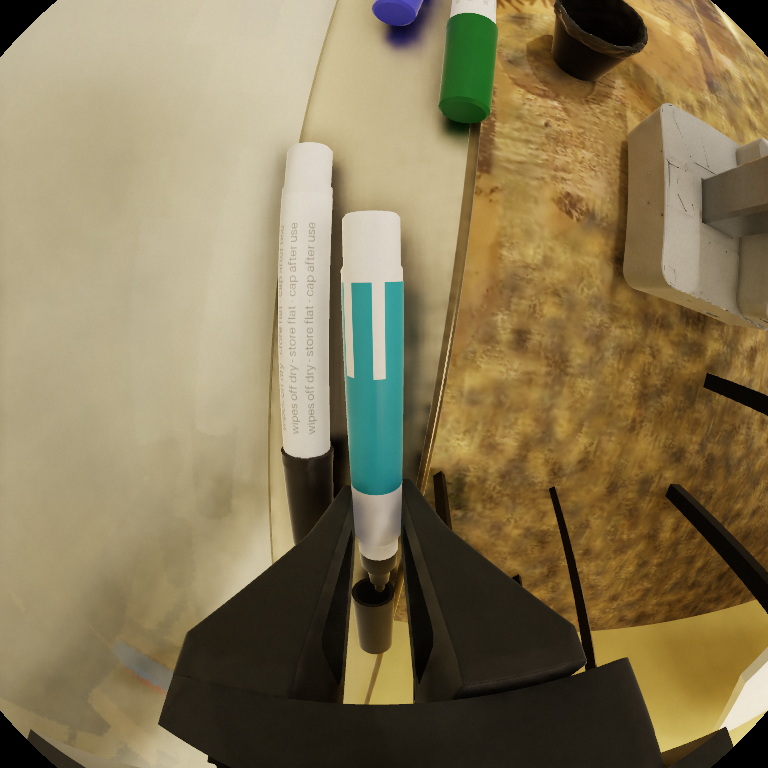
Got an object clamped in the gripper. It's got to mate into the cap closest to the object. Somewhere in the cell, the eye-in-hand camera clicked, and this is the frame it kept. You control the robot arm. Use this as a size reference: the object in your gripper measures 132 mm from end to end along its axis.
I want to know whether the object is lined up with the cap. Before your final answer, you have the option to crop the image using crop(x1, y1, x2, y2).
crop(320, 530, 430, 640)
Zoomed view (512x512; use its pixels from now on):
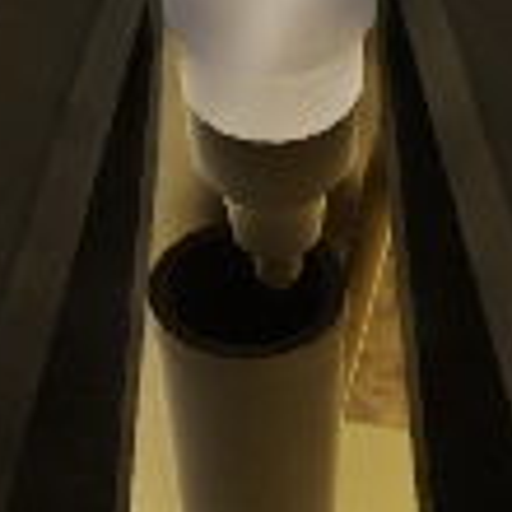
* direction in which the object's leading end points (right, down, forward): [0.01, 0.94, 0.33]
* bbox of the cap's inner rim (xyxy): [166, 232, 328, 345]

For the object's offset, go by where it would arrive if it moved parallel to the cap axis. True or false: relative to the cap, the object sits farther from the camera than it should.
False

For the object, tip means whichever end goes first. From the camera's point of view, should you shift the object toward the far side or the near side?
The far side
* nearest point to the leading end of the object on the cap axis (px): x=246, y=266
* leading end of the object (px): x=278, y=282
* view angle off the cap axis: 42°
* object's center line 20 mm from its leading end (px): x=273, y=136
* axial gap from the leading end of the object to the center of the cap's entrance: 2.8 mm

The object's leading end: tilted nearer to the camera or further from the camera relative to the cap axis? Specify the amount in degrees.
6° further

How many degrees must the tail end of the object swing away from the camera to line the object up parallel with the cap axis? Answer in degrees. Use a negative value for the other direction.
6
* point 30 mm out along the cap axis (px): x=236, y=35
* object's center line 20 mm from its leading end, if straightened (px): x=274, y=118

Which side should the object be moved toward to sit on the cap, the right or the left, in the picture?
left

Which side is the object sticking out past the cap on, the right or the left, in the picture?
right
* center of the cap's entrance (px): x=247, y=286
